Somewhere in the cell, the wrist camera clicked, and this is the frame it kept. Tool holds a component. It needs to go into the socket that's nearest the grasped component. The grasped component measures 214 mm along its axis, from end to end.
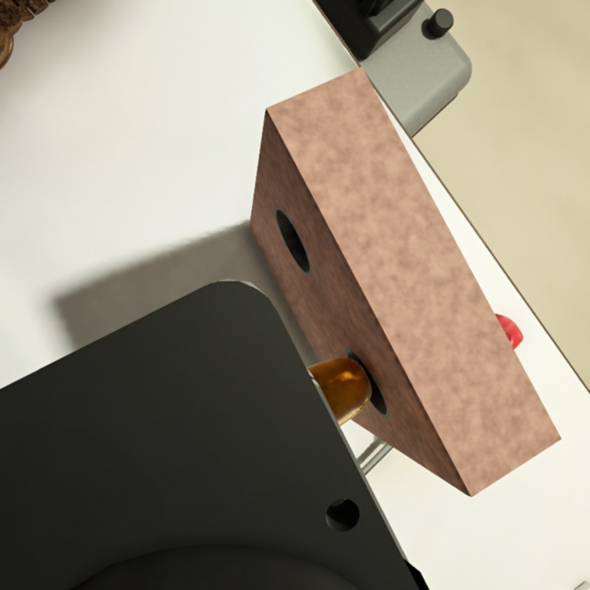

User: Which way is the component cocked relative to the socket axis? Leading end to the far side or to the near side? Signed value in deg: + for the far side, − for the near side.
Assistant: -1
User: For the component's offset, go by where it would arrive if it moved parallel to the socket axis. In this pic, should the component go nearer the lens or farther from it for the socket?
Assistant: Farther
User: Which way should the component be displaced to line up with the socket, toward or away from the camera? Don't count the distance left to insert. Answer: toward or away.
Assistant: away
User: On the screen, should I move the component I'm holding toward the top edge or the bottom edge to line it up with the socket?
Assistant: bottom
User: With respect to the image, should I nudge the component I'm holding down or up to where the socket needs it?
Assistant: down
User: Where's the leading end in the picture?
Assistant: (364, 374)
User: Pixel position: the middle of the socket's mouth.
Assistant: (366, 382)
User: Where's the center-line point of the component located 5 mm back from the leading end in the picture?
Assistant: (352, 381)
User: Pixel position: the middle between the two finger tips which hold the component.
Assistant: (227, 446)
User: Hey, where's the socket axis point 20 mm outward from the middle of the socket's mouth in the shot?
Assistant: (317, 409)
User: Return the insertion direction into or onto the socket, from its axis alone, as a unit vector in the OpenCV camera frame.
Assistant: [0.88, -0.45, 0.17]
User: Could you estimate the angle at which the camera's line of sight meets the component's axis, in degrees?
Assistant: 79
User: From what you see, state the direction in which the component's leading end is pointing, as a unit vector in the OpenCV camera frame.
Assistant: [0.88, -0.44, 0.14]
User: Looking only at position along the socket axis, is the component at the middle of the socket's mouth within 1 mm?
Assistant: yes
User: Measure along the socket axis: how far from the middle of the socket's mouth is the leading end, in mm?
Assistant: 0.8 mm
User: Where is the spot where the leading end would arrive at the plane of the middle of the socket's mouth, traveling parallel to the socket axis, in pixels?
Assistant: (366, 373)
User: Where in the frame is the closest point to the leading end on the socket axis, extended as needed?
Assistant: (364, 383)
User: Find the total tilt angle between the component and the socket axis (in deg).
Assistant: 1
